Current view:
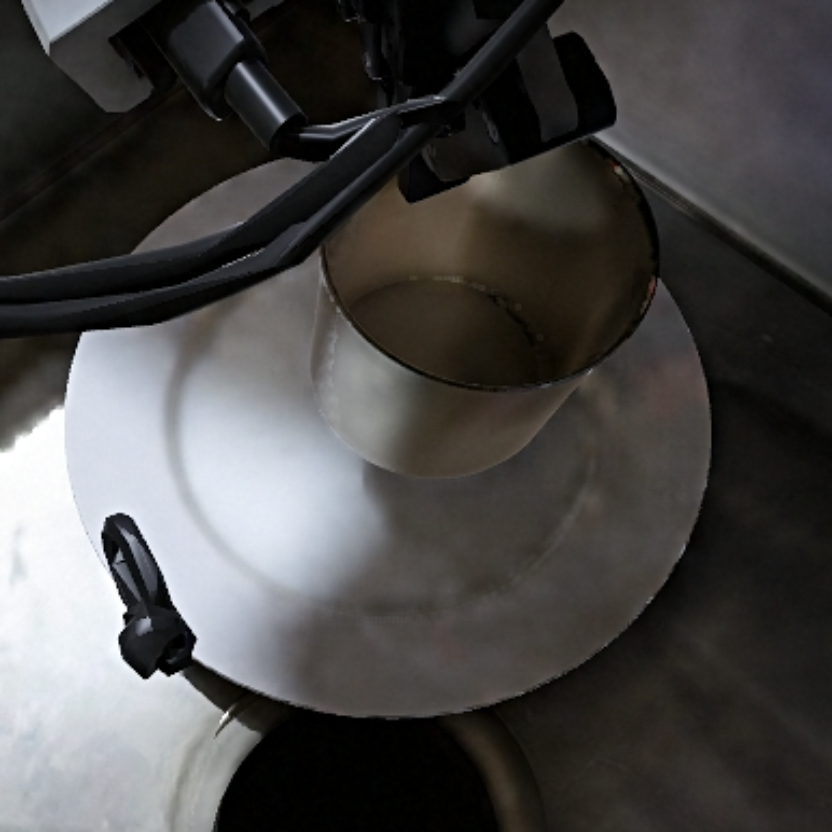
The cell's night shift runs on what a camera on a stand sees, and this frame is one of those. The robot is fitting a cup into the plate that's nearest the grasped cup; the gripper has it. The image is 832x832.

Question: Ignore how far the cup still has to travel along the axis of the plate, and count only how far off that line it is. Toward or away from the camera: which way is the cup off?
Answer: Away from the camera
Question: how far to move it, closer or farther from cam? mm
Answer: closer, 2.6 mm
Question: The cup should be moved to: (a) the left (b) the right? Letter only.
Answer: a
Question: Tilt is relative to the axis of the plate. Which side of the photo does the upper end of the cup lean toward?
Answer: The right.
